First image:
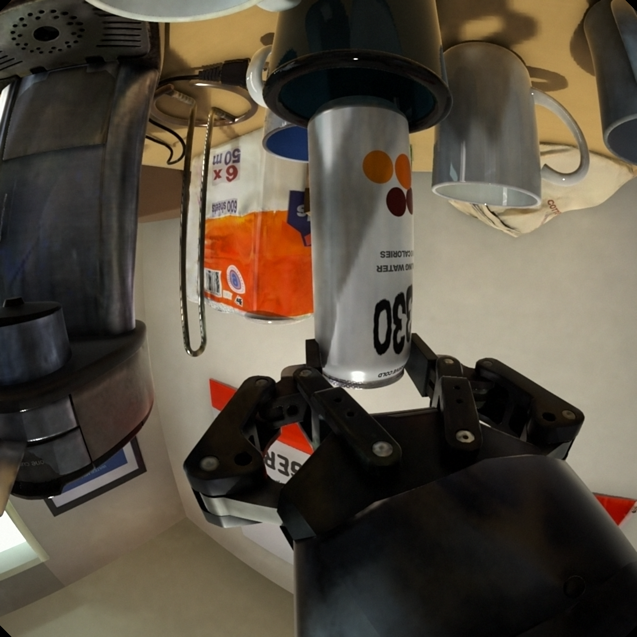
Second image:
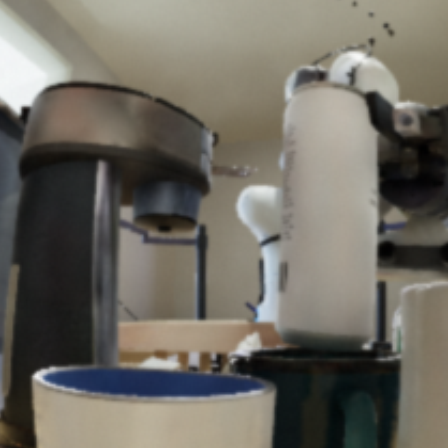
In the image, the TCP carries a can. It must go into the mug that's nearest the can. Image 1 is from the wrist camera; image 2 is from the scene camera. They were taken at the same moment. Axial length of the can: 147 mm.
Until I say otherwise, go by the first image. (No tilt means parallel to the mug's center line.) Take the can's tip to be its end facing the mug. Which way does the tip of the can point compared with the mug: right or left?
Left
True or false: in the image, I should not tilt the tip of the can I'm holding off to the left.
True
